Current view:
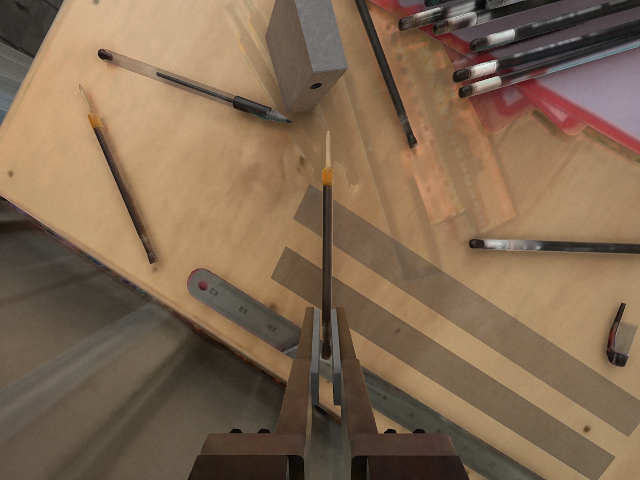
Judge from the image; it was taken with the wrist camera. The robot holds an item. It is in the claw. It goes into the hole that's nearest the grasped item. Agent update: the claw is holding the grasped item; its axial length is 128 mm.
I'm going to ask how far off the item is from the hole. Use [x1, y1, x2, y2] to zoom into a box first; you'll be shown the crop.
[270, 70, 400, 200]
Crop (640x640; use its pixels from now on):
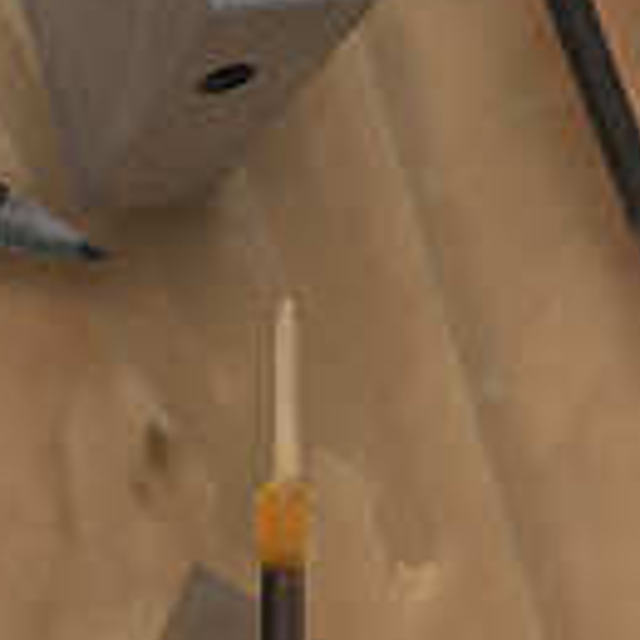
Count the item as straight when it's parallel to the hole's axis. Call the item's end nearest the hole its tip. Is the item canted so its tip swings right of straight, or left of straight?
Right
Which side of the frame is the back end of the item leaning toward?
Left
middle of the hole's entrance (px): (226, 79)
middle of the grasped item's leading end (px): (286, 300)
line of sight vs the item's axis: 73°
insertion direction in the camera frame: [-0.27, -0.96, -0.12]
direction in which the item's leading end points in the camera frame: [0.01, -1.00, -0.05]
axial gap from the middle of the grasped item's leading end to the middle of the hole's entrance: 25 mm
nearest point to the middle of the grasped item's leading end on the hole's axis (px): (285, 301)
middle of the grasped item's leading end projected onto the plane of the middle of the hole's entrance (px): (227, 77)
